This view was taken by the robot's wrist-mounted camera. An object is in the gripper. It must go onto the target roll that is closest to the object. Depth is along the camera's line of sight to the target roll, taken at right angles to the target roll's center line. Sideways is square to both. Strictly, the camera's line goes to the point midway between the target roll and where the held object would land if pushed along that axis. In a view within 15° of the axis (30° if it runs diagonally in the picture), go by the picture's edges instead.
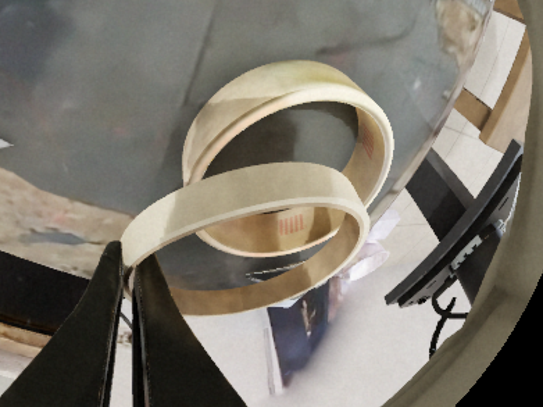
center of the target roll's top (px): (297, 192)
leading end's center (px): (242, 248)
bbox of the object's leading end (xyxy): [119, 162, 355, 293]
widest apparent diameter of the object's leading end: 243 px
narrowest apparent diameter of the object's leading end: 118 px
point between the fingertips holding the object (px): (129, 253)
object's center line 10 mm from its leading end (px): (247, 273)
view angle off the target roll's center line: 50°
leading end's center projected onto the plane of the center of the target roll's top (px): (235, 210)
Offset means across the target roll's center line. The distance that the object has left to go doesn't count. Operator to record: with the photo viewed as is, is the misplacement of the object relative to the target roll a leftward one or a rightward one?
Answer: Leftward
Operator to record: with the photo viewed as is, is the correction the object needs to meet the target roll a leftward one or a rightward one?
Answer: Rightward
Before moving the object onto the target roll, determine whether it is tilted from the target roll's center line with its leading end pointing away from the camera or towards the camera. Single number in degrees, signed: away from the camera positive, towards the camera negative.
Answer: -6
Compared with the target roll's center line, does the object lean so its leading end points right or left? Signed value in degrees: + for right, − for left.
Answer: -1
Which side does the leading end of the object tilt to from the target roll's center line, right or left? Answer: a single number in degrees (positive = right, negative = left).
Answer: -1
